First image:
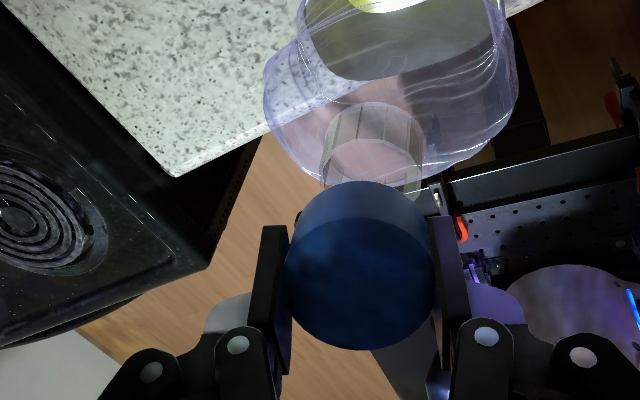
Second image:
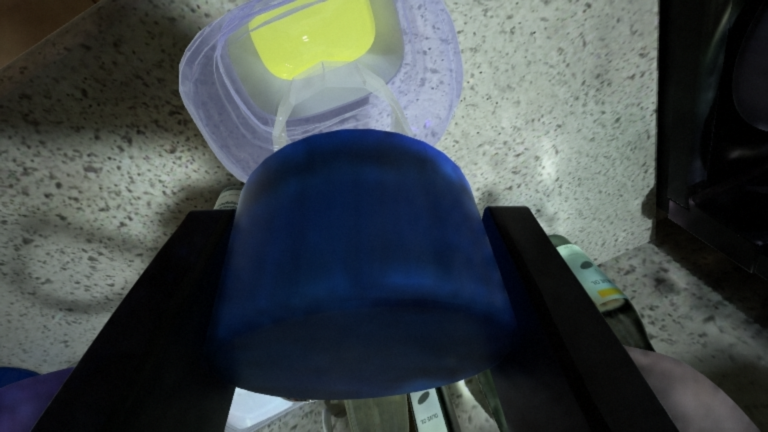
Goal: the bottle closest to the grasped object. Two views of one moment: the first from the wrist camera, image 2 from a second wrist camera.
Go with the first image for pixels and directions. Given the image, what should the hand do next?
Tilt the grasped object's back end 2° to the left and 17° away from the viewer, pivoting on its leading end. Then slide it straight on.

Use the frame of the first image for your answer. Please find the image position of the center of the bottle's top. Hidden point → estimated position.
(369, 180)

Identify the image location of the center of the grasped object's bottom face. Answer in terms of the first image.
(361, 241)

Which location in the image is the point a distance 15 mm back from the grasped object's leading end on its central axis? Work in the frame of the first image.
(360, 267)

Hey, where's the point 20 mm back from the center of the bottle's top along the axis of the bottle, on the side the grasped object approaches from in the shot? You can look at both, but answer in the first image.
(364, 219)

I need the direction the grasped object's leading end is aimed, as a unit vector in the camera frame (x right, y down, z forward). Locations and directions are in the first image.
[0.09, -0.42, 0.90]

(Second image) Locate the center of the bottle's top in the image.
(345, 153)

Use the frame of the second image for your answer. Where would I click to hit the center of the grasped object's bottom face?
(358, 217)

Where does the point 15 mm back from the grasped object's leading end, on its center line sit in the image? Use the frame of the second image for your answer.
(362, 291)

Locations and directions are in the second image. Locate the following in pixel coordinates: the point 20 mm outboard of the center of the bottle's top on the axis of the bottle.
(353, 192)

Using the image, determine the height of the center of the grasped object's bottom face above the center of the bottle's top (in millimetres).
29.5

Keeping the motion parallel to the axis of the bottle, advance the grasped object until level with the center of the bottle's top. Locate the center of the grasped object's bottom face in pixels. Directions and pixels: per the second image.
(345, 152)

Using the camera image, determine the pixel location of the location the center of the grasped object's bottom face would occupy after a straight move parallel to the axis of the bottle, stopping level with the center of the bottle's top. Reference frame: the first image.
(369, 181)
